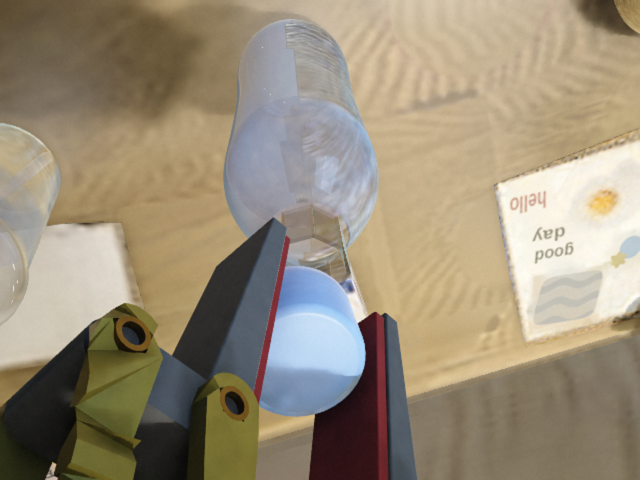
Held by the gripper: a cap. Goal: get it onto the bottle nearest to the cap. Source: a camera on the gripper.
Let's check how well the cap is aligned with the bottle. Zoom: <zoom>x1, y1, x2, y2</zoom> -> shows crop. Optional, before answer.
<zoom>130, 170, 400, 440</zoom>
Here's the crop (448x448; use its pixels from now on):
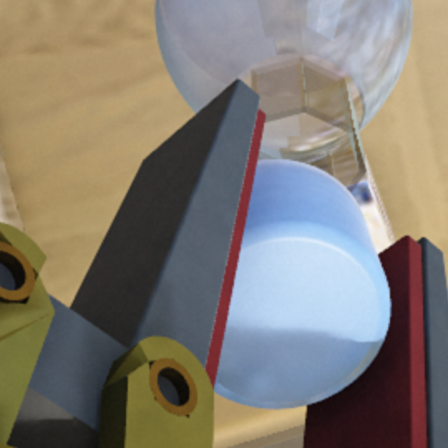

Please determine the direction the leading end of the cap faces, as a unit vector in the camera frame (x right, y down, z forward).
[-0.14, -0.36, 0.92]

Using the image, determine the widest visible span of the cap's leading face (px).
199

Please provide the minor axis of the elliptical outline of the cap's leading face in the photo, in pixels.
174

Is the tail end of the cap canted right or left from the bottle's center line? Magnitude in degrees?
5° right

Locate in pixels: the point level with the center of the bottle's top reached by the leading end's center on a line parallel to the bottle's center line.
(265, 144)

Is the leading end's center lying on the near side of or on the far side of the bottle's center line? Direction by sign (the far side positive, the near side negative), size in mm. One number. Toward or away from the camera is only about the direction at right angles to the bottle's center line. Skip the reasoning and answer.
-5.3

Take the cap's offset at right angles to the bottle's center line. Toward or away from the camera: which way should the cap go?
Away from the camera

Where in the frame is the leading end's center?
(269, 247)

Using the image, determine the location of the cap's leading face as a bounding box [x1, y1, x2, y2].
[169, 156, 366, 333]

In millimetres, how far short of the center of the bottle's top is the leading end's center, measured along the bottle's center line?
30.1 mm

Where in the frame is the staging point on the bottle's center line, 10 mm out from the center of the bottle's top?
(299, 197)

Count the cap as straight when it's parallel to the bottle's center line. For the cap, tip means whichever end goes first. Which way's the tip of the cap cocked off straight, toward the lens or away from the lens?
Away

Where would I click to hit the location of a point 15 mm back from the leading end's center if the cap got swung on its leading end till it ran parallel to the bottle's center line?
(271, 312)

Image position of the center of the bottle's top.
(296, 166)

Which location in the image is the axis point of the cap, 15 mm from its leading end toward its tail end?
(279, 296)

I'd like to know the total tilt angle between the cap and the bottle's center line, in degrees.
11
